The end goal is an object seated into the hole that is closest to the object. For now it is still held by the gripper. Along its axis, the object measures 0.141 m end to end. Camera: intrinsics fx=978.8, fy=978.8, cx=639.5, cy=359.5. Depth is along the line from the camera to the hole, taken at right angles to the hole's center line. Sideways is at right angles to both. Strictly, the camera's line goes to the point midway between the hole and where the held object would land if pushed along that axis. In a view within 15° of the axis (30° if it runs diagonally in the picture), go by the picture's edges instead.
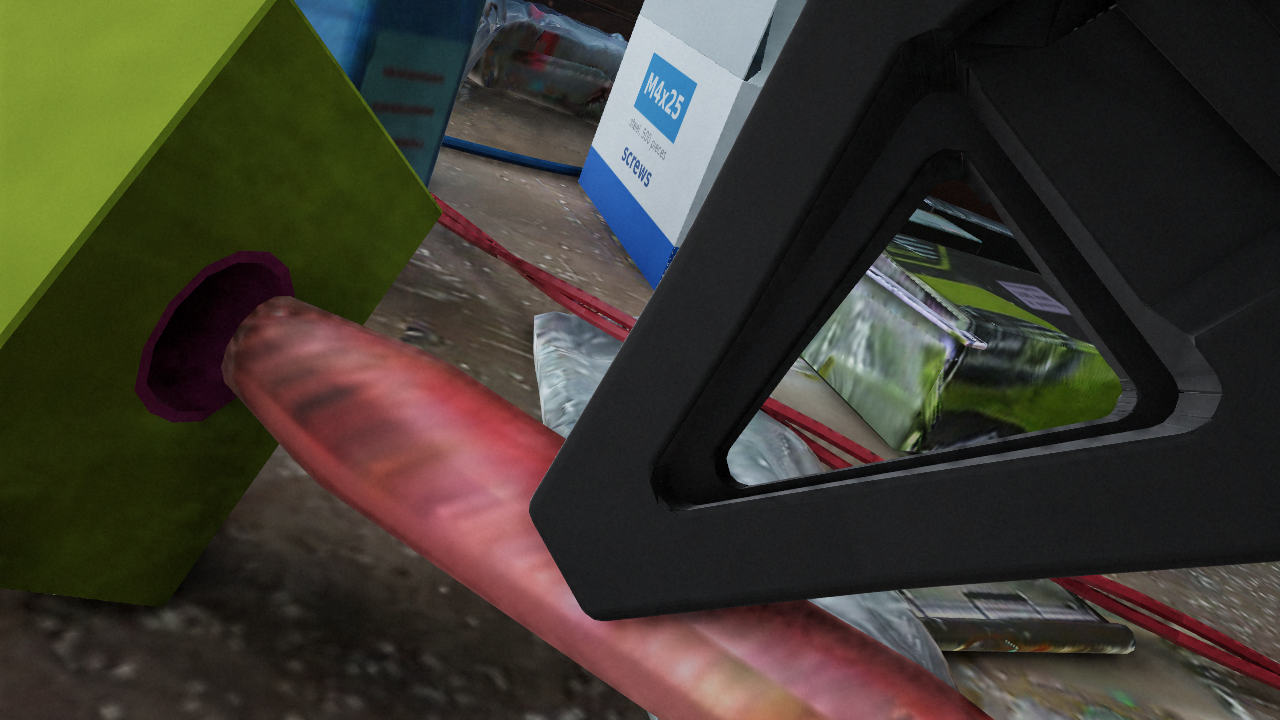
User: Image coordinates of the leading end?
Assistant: (262, 342)

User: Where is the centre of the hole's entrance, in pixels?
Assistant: (220, 338)

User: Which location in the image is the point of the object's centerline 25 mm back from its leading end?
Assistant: (411, 441)

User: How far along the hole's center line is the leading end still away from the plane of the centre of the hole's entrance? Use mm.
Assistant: 5.3 mm

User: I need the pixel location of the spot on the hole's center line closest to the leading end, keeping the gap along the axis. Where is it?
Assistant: (250, 357)

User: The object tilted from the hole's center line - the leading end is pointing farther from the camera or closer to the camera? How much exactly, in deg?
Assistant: 1° closer

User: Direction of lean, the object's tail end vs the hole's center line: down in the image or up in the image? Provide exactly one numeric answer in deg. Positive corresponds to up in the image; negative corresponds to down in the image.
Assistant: -1

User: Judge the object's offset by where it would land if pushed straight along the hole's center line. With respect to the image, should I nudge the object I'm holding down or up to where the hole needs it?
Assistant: down

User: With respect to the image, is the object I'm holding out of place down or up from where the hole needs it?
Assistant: up
